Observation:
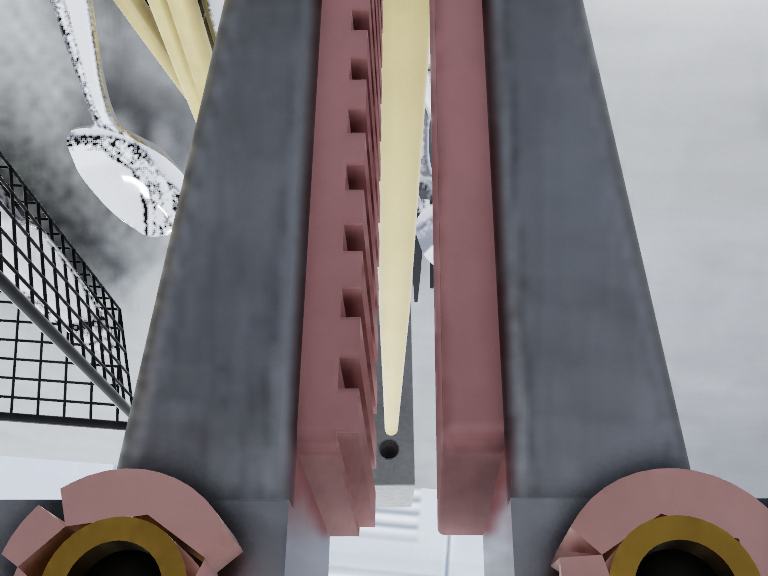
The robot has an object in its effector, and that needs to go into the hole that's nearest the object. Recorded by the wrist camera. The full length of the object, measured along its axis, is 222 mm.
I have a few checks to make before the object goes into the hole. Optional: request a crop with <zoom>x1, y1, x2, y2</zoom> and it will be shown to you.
<zoom>350, 380, 450, 480</zoom>
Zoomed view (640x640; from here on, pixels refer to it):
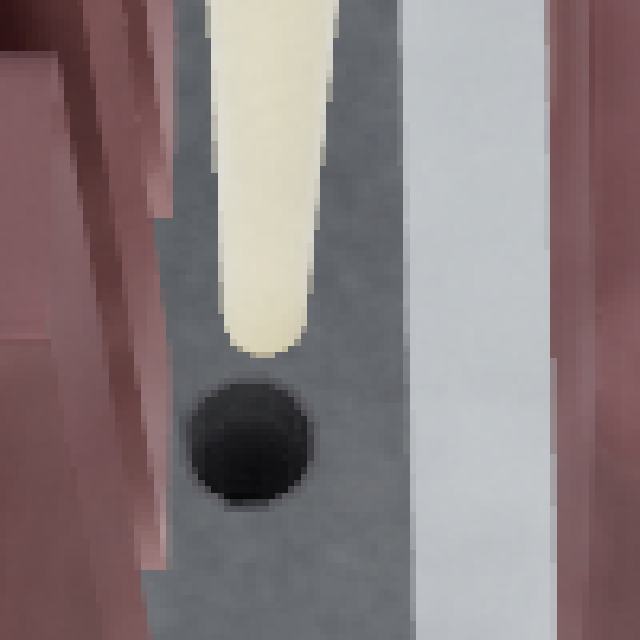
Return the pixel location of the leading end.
(264, 319)
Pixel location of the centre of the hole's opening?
(249, 442)
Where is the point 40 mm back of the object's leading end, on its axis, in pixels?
(268, 102)
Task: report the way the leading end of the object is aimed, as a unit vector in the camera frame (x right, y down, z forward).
[0.00, 0.37, 0.93]
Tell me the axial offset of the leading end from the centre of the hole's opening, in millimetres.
13.1 mm
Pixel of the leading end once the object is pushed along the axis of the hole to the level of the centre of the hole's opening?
(259, 395)
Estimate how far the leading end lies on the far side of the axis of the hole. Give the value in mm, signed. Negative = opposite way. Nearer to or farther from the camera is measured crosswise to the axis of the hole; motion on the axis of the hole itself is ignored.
2.4
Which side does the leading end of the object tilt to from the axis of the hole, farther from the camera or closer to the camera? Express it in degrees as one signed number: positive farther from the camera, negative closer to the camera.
4
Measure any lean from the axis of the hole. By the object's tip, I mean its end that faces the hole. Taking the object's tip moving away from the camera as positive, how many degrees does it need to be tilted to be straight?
-4°
